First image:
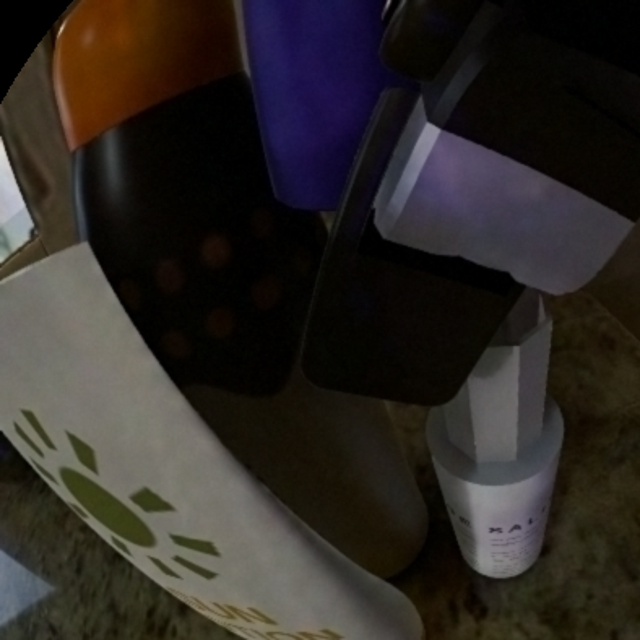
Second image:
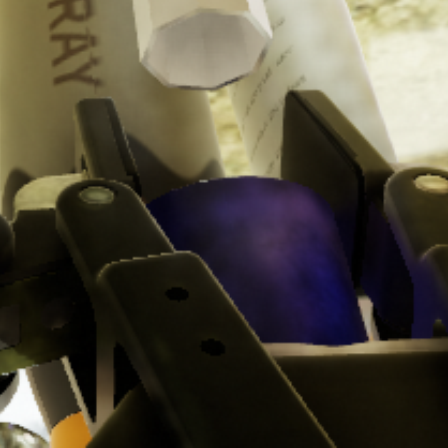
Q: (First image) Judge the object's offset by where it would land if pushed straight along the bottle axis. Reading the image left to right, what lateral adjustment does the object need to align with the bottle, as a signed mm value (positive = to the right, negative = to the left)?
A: +13 mm
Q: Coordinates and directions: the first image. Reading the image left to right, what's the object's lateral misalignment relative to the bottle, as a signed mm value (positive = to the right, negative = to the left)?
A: -13 mm
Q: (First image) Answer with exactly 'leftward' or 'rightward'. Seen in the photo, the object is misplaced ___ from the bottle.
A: leftward
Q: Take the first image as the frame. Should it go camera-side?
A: No.
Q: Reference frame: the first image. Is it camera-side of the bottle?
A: Yes.
